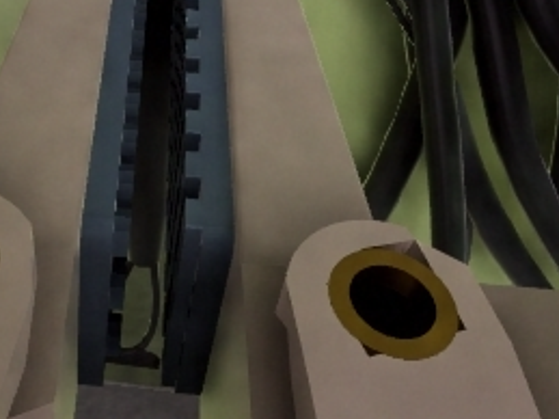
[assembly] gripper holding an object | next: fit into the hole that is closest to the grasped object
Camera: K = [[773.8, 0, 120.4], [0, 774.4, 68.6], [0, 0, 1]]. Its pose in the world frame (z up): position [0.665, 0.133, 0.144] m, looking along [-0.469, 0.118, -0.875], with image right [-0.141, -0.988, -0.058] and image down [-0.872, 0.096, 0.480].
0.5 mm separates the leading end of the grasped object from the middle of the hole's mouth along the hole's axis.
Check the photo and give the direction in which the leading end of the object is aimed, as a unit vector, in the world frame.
[-0.97, 0.24, -0.06]
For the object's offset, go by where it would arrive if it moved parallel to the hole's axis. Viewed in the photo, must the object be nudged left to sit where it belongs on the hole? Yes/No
No
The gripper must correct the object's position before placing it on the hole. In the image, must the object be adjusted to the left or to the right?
To the right
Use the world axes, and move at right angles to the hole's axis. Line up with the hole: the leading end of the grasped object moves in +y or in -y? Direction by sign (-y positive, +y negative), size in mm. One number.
1
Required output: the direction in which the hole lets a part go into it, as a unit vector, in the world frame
[-0.97, 0.25, 0.00]
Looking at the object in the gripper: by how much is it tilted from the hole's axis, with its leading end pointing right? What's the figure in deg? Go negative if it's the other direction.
0
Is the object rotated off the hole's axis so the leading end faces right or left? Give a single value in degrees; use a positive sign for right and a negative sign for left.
0
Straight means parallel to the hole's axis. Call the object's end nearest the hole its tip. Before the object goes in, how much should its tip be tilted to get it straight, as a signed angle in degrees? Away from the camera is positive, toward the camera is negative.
-3°
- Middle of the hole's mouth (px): (128, 356)
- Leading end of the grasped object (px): (123, 354)
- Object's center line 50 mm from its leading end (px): (159, 124)
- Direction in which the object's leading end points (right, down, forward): [-0.10, 0.84, 0.53]
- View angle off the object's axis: 38 deg
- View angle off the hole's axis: 41 deg
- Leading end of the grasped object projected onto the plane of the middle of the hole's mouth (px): (123, 356)
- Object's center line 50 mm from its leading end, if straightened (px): (163, 114)
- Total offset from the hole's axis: 1 mm
